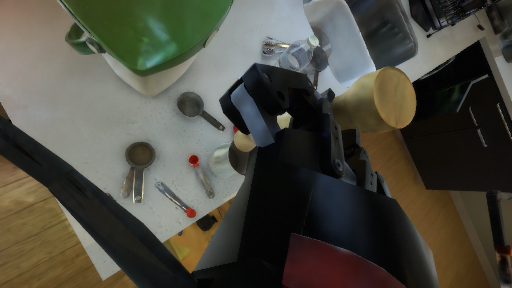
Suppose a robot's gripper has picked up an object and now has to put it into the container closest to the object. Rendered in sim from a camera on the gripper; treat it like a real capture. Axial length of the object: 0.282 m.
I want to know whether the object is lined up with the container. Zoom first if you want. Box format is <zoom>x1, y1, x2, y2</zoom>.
<zoom>170, 70, 280, 180</zoom>
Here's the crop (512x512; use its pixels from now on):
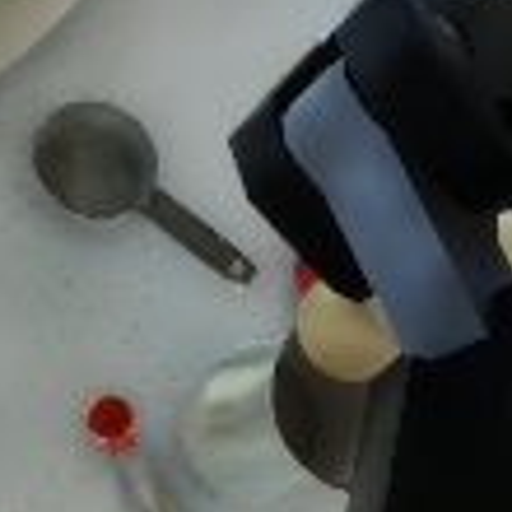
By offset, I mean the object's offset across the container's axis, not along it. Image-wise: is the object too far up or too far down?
Too far up
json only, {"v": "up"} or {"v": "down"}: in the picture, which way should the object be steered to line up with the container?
{"v": "down"}
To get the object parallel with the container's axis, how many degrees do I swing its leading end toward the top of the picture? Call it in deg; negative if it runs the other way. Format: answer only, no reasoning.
-2.9
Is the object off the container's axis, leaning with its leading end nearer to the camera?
No
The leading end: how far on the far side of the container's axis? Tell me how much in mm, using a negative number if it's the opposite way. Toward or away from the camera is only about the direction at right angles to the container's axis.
-3
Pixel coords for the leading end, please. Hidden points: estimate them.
x=349, y=326
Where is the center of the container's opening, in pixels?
x=364, y=395
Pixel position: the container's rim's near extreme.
x=277, y=426
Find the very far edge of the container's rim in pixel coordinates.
x=443, y=366
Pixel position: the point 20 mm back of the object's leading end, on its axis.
x=366, y=321
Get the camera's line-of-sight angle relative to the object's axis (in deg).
19.6
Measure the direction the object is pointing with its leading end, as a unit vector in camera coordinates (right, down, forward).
[-0.37, 0.08, 0.93]
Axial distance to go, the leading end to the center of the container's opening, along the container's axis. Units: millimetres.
Can't tell exactly from this far: probably 0 to 36 mm. A closer look would settle it.
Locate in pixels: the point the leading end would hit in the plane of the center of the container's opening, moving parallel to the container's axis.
x=335, y=332
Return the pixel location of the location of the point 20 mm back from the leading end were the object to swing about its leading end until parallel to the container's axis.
x=369, y=317
